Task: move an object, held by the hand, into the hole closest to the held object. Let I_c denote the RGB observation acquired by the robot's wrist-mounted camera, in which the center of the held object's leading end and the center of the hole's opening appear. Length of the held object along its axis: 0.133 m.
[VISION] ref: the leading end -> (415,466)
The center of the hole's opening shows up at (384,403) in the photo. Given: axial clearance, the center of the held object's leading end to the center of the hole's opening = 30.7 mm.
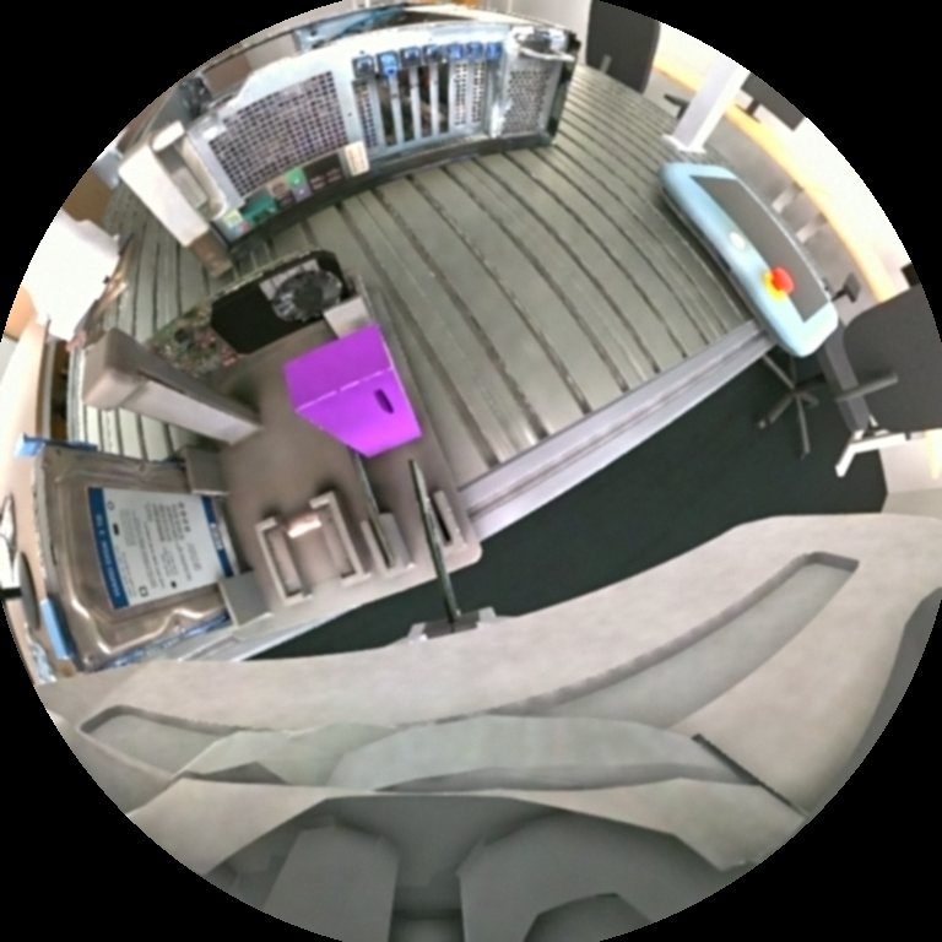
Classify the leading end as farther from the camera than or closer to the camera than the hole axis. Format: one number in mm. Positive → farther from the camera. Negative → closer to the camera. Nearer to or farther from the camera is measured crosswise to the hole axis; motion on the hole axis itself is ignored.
-3.1
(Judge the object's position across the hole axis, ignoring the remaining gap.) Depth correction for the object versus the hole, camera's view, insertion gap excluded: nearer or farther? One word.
farther
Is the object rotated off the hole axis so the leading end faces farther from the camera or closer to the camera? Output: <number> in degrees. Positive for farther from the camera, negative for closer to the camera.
2
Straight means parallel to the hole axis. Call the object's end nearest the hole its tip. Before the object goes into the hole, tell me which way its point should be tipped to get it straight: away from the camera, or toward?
Toward
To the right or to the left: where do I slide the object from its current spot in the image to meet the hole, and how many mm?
To the left, 2.9 mm
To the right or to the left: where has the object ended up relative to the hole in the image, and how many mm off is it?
To the right, 2.9 mm
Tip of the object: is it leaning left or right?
Right.
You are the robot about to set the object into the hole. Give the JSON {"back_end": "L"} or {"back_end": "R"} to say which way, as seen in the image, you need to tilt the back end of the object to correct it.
{"back_end": "R"}
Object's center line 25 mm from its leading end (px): (430,527)
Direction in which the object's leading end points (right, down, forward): [-0.25, -0.96, 0.13]
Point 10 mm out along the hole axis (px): (392,424)
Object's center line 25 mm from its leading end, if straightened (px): (439,525)
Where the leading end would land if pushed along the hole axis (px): (390,398)
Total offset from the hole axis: 4.3 mm
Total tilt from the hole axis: 8 deg
